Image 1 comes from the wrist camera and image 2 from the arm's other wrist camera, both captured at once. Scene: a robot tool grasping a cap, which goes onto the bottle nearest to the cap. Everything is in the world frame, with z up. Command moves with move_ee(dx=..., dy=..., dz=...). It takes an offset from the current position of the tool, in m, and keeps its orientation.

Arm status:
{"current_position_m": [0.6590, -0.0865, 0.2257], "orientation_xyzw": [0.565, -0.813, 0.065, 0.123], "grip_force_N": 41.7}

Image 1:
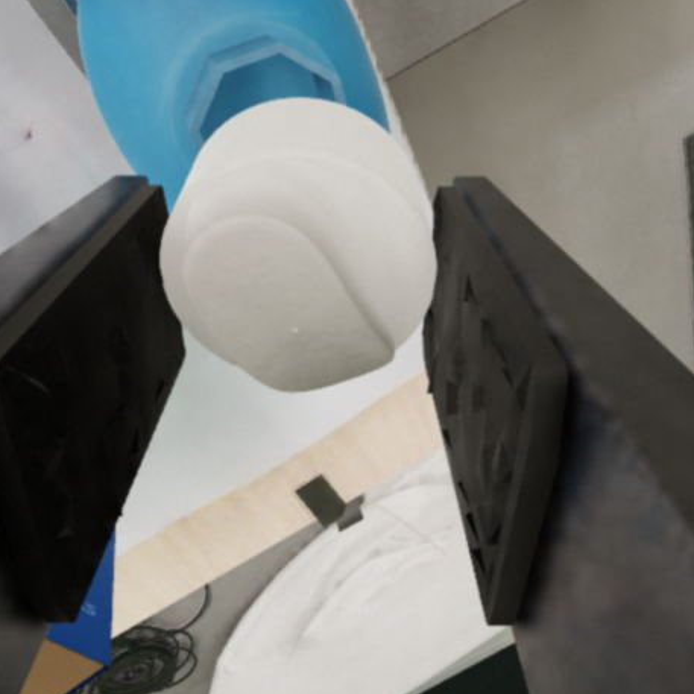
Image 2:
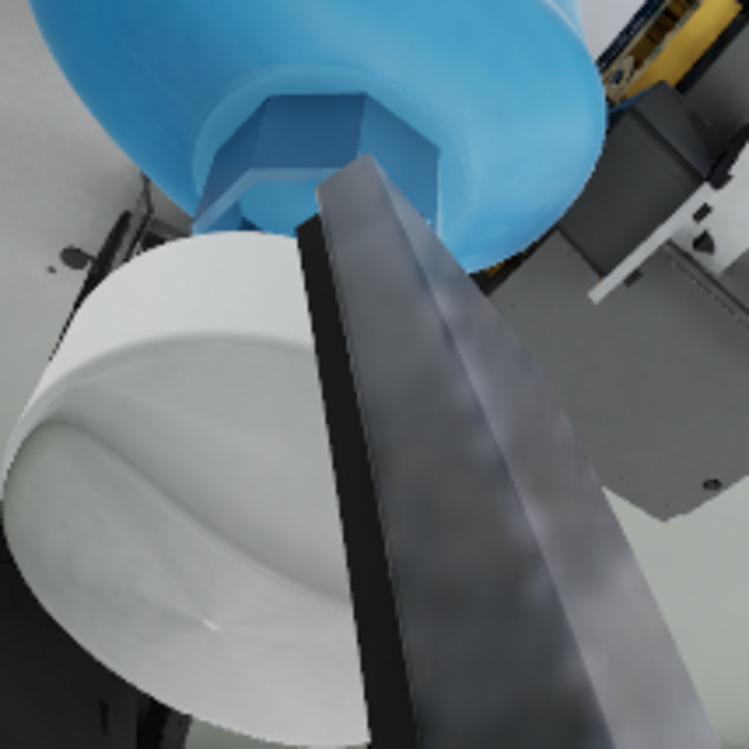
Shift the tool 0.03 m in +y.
move_ee(dx=0.0000, dy=0.0300, dz=0.0000)
